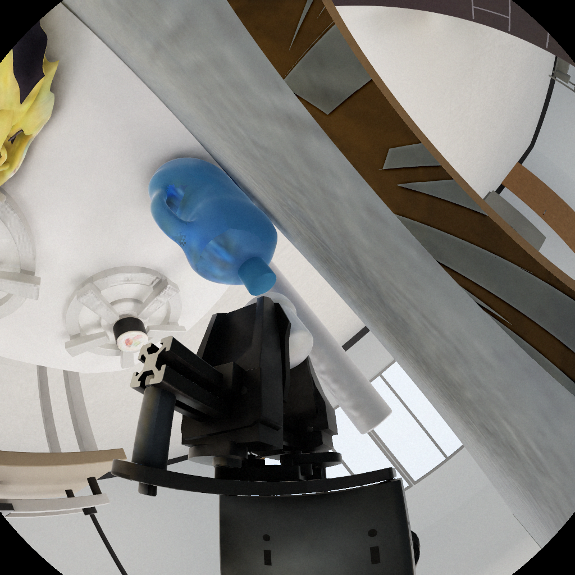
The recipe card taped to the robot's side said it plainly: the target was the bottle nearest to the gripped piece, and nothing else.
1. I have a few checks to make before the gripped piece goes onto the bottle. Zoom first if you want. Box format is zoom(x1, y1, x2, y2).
zoom(170, 240, 300, 370)
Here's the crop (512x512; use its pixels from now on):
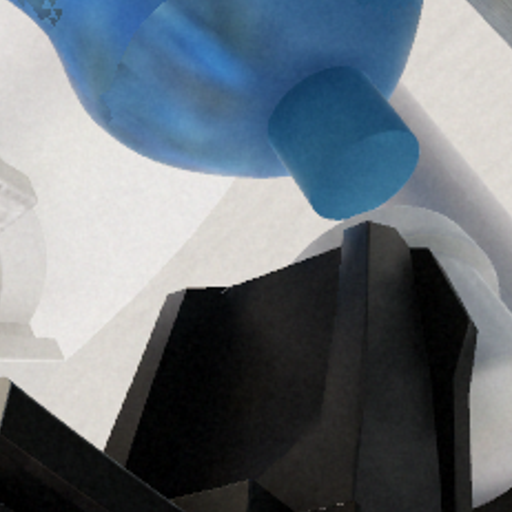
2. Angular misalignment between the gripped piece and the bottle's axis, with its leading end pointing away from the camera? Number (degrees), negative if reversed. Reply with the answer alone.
+20
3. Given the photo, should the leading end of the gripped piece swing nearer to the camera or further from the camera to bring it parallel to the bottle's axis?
Nearer
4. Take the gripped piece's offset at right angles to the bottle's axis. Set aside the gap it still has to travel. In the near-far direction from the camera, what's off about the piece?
It's too near the camera.
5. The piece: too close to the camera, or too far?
Too close
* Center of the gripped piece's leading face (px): (374, 305)
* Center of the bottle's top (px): (368, 178)
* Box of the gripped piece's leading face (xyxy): [264, 203, 476, 396]
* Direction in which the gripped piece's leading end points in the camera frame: [-0.48, -0.46, 0.75]
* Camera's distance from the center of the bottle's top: 12.1 cm
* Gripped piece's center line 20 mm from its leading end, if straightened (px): (475, 450)
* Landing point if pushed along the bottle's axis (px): (300, 197)
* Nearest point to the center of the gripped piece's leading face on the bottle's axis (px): (443, 280)
